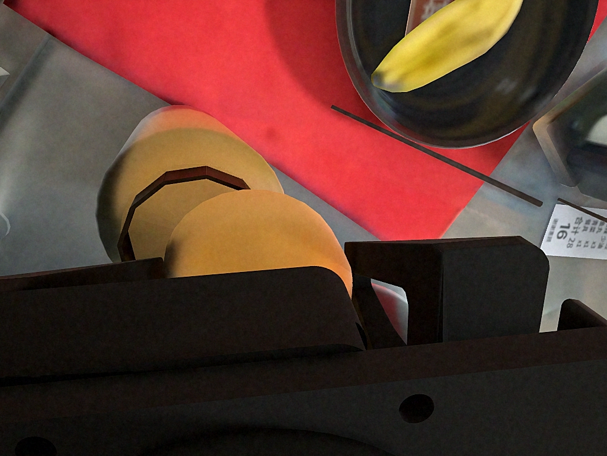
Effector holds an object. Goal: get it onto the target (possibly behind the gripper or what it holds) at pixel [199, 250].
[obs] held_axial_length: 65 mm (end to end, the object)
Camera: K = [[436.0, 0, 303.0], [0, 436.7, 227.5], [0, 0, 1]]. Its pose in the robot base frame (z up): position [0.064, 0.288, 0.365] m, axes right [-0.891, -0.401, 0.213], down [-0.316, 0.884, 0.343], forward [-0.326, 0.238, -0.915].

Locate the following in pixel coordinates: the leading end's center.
(255, 270)

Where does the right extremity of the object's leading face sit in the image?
(342, 262)

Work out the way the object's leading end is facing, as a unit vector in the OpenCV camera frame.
[-0.13, -0.47, 0.87]

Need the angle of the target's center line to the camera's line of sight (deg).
23

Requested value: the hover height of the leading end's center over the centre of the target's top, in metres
0.010

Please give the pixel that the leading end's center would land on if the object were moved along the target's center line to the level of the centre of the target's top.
(252, 257)

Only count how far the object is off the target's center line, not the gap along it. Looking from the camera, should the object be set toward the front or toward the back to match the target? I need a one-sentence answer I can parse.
It should be set toward the front.

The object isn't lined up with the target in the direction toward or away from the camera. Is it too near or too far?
Too far

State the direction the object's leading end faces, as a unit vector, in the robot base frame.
[-0.02, -0.16, -0.99]

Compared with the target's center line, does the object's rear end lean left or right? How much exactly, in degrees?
5° left

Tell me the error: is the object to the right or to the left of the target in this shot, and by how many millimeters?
To the right, 18 millimeters

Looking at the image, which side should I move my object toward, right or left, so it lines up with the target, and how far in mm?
Left, 18 mm

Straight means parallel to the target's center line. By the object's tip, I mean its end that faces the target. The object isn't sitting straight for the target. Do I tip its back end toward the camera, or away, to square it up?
Toward

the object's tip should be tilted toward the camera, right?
no

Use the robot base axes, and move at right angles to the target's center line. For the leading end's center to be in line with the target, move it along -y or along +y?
+y

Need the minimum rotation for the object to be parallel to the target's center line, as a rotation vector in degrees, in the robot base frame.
[9, -1, 0]
